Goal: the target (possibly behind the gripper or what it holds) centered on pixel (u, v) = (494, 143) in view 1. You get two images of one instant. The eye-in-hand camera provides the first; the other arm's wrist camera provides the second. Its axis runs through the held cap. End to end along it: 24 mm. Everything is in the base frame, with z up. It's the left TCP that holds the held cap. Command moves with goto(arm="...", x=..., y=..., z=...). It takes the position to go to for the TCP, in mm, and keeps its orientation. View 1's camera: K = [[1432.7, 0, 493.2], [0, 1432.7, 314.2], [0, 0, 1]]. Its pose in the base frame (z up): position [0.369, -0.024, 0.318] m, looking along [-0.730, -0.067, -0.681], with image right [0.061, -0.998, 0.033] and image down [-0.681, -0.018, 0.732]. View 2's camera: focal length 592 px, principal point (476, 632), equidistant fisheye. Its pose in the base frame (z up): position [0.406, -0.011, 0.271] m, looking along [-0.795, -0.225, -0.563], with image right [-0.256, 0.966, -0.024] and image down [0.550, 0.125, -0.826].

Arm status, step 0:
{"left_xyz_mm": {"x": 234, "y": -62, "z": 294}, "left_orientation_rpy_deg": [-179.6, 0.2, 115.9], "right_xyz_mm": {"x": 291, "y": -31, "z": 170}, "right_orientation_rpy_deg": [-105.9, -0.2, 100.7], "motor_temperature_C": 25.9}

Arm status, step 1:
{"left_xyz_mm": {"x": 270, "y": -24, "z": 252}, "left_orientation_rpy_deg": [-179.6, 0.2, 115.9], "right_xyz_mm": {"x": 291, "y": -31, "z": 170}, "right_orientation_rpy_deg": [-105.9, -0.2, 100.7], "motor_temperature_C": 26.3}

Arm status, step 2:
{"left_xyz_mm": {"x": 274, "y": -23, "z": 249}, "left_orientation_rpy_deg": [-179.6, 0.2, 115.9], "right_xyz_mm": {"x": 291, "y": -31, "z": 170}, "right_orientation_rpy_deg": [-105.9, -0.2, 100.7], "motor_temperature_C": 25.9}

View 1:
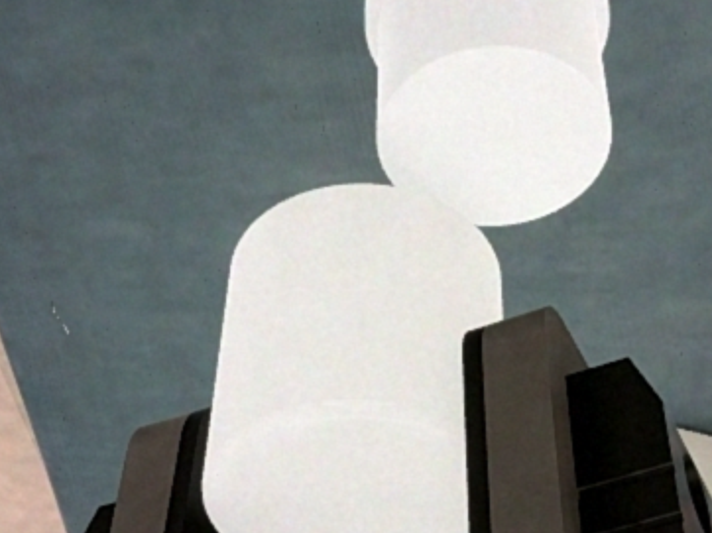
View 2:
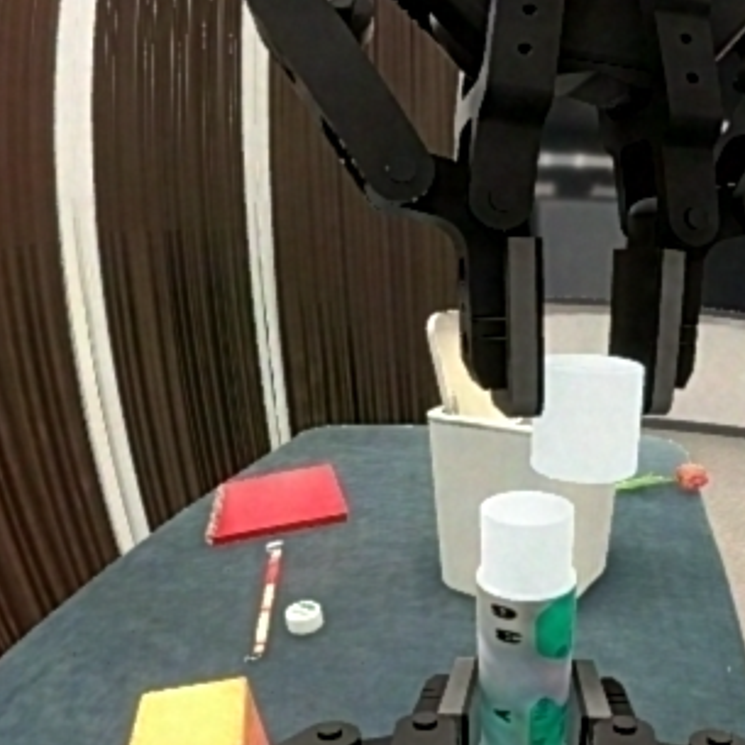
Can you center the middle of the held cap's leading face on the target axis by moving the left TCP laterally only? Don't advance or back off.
goto(arm="left", x=285, y=-34, z=249)
